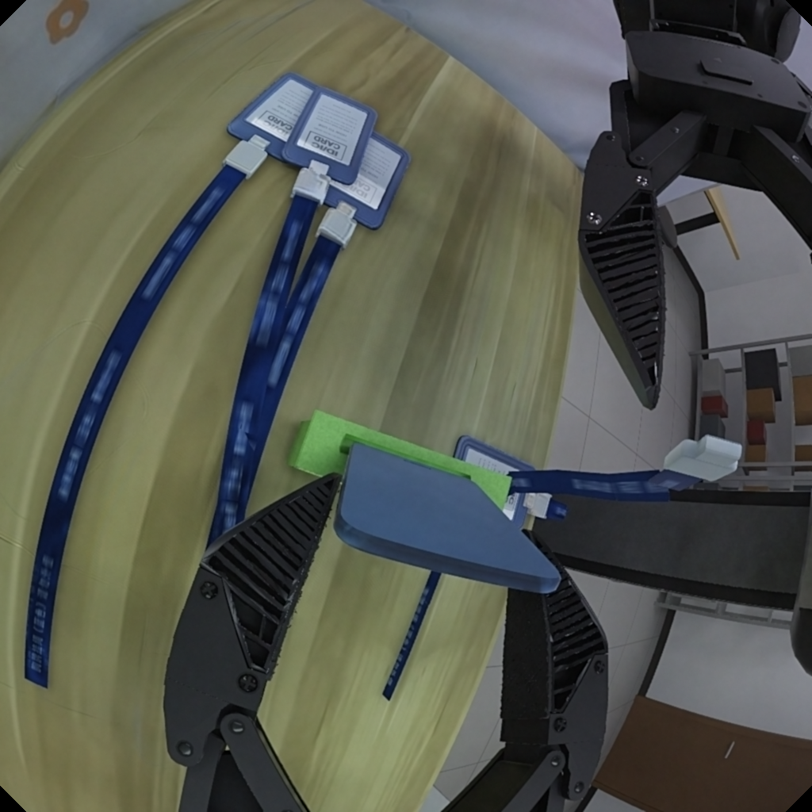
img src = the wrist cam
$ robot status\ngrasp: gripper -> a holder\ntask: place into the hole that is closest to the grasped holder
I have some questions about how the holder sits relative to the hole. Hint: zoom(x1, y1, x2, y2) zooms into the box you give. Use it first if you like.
zoom(220, 240, 580, 600)
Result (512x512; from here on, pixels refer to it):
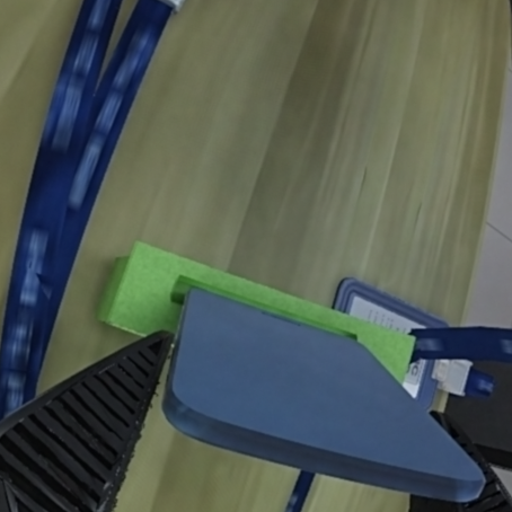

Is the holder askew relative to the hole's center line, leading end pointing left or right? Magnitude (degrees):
Right, 6 deg

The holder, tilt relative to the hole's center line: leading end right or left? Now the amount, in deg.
Right, 6 deg

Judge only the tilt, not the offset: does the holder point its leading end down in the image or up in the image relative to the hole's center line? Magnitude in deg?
Up, 17 deg

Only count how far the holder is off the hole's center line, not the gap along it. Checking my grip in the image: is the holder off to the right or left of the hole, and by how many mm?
Right, 3 mm

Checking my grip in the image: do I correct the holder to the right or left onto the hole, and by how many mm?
Left, 3 mm
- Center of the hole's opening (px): [266, 319]
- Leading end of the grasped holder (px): [275, 319]
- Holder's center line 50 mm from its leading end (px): [296, 363]
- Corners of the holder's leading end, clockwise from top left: [200, 287], [351, 337], [347, 349], [196, 300]
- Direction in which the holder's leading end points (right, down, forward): [-0.10, -0.09, 0.99]

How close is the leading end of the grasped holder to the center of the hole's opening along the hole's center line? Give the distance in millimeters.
Unclear from nearly end-on: probably 0 to 21 mm. A side view would help.
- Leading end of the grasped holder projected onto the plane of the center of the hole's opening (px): [273, 320]
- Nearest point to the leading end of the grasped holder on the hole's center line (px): [269, 318]
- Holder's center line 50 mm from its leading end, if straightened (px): [315, 311]
